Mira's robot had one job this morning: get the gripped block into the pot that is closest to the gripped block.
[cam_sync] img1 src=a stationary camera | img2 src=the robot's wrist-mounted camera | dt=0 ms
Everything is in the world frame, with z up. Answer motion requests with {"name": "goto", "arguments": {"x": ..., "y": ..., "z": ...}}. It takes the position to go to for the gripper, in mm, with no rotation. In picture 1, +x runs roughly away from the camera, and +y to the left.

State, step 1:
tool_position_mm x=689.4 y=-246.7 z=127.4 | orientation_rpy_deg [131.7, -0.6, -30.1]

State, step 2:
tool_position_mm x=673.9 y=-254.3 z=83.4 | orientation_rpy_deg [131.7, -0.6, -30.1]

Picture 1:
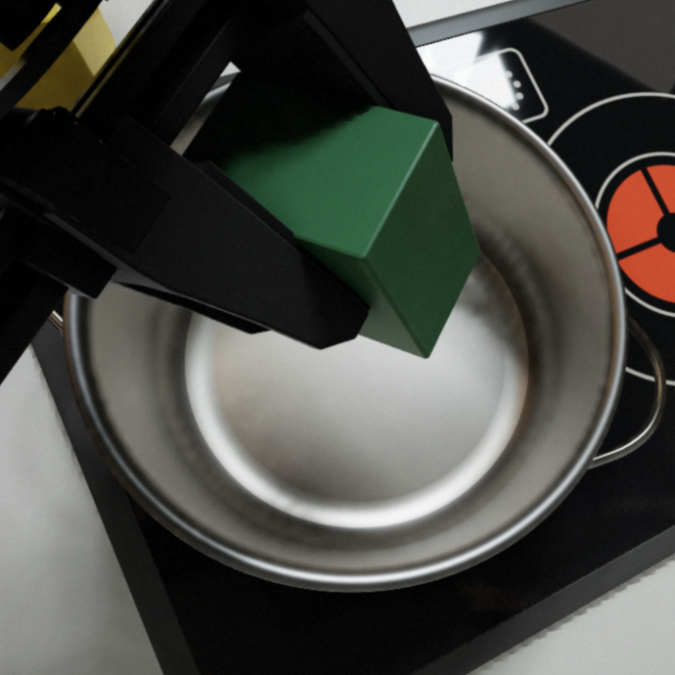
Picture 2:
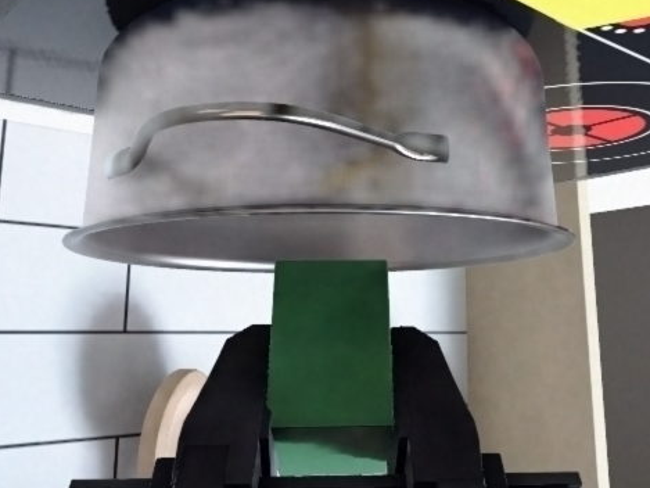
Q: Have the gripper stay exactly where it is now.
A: {"name": "goto", "arguments": {"x": 673.9, "y": -254.3, "z": 83.4}}
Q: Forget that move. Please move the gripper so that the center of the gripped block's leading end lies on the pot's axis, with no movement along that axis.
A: {"name": "goto", "arguments": {"x": 672.0, "y": -254.0, "z": 83.4}}
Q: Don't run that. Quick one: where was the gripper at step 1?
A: x=689.4 y=-246.7 z=127.4
